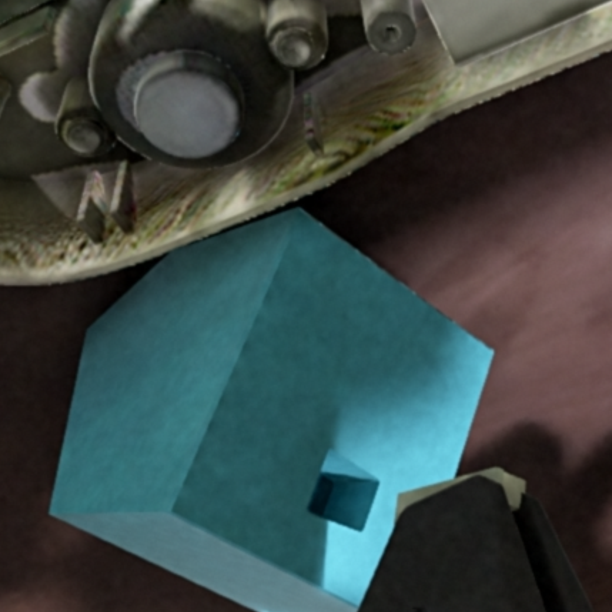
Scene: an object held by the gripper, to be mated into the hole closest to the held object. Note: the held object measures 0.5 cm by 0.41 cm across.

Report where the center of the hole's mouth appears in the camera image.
[344, 493]
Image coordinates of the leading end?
[410, 514]
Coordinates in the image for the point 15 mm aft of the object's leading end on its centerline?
[494, 494]
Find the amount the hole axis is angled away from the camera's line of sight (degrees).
37°
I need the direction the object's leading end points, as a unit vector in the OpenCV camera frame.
[-0.67, 0.30, 0.68]
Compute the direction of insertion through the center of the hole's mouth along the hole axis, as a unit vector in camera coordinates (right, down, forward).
[-0.69, 0.16, 0.71]
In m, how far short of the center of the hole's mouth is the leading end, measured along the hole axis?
0.0169 m
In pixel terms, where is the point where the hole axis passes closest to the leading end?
[427, 491]
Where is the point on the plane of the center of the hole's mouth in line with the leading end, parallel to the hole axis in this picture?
[328, 515]
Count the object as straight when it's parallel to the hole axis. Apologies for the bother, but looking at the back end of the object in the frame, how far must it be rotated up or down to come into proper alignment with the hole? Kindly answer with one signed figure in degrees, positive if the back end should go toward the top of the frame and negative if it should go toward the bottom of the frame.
-8°
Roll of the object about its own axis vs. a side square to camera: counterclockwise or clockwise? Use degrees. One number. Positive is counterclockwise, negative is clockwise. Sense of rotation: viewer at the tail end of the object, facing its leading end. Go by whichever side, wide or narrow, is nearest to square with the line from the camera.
-26
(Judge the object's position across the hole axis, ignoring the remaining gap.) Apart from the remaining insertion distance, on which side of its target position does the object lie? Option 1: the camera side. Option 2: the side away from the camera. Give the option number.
1
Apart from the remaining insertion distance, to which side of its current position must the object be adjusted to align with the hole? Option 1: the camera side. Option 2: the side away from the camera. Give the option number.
2
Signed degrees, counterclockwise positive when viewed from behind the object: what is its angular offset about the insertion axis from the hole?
+8
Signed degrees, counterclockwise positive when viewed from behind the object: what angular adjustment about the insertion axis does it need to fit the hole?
-8
